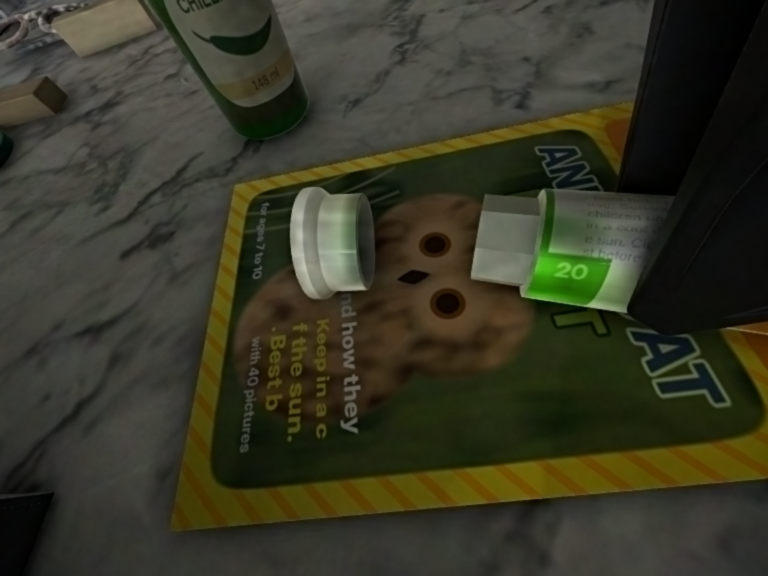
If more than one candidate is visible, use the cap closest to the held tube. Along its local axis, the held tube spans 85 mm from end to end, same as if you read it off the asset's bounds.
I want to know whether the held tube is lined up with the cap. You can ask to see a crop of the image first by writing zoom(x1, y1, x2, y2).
zoom(320, 0, 730, 410)
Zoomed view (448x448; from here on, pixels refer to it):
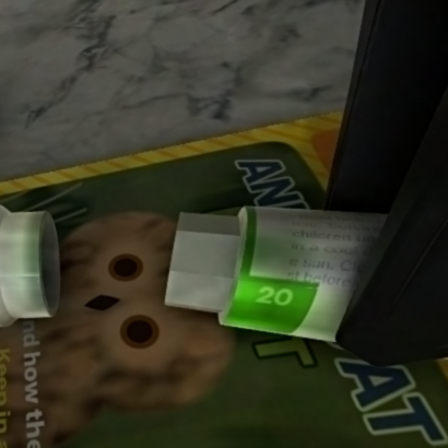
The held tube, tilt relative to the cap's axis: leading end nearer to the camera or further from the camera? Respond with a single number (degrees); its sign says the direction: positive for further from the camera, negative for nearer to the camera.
10
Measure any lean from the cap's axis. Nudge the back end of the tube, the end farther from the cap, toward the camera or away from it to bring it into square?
Away from it
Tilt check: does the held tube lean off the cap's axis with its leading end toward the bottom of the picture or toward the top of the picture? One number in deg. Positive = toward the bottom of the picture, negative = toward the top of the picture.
-9
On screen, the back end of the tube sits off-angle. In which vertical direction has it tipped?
Down
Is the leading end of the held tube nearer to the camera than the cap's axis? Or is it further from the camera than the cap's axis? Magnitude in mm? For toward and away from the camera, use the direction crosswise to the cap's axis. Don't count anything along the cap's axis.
Nearer, 2 mm
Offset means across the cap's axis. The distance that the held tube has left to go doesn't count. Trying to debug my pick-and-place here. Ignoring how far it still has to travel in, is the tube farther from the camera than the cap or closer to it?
Closer
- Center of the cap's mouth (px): (51, 265)
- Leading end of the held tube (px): (171, 260)
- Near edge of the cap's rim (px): (41, 265)
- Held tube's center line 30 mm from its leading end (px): (305, 275)
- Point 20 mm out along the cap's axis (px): (124, 262)
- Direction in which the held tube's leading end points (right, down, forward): [-0.94, -0.16, 0.29]
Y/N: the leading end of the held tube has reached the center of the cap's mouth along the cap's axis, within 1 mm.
No
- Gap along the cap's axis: 32 mm
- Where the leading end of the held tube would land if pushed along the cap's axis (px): (49, 265)
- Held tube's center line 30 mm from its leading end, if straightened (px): (298, 256)
